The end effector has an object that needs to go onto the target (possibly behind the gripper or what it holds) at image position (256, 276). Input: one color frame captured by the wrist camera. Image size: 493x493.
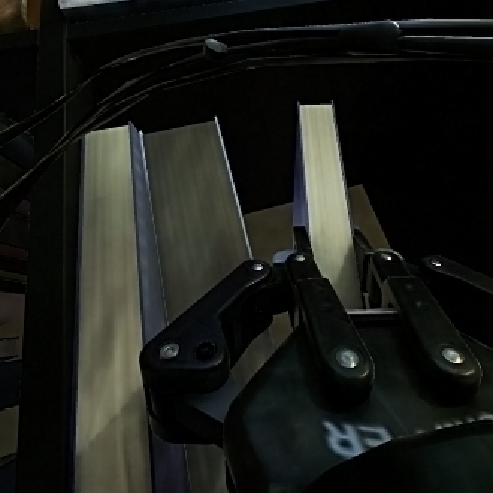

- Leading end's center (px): (298, 263)
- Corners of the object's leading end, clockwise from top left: (297, 96), (320, 402), (299, 362), (292, 222)
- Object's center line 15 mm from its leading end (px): (315, 262)
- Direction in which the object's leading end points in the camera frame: [-1.00, 0.03, 0.02]
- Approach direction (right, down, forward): [-0.96, 0.24, -0.15]
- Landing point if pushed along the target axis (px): (256, 275)

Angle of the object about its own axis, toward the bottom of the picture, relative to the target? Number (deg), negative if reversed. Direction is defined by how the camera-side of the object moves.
-6

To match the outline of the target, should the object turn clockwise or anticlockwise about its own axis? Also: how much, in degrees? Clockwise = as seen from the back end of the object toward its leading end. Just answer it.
6° anticlockwise

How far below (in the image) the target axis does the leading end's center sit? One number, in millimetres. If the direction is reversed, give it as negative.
-1.1

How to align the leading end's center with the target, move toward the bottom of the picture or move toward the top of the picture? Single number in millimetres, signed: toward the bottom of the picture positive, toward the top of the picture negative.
+1.1

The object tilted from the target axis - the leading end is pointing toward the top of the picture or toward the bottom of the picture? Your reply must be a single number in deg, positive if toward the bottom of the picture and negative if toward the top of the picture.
-14

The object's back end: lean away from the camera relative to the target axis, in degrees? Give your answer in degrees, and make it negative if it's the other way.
-6

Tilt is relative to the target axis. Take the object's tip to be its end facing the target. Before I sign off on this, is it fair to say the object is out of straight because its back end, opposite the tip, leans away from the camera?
No

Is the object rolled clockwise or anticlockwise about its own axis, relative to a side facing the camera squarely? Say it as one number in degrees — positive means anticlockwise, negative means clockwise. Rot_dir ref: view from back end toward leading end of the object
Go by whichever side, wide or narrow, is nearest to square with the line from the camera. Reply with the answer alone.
-13
